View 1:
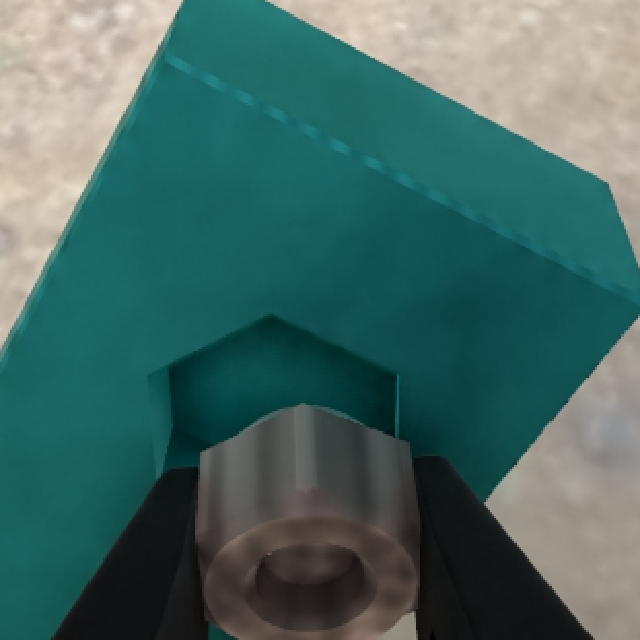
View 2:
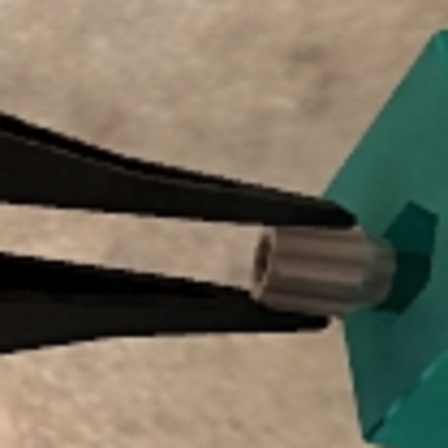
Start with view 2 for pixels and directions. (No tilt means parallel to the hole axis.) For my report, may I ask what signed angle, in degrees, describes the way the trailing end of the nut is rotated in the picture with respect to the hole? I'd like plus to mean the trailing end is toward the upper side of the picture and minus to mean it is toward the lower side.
-4°

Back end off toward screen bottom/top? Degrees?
Toward screen bottom, 4°

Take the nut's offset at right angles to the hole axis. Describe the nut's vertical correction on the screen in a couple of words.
Move it up

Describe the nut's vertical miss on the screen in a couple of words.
Too far down

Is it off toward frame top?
No

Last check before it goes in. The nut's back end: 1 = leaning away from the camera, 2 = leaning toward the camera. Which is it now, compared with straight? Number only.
1

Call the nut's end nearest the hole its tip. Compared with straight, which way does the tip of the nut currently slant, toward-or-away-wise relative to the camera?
Toward the camera

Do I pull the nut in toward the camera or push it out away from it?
Pull it in toward the camera, 2.4 mm.

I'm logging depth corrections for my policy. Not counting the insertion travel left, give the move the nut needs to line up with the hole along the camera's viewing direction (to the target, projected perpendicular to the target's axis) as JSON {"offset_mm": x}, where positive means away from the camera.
{"offset_mm": -2.4}
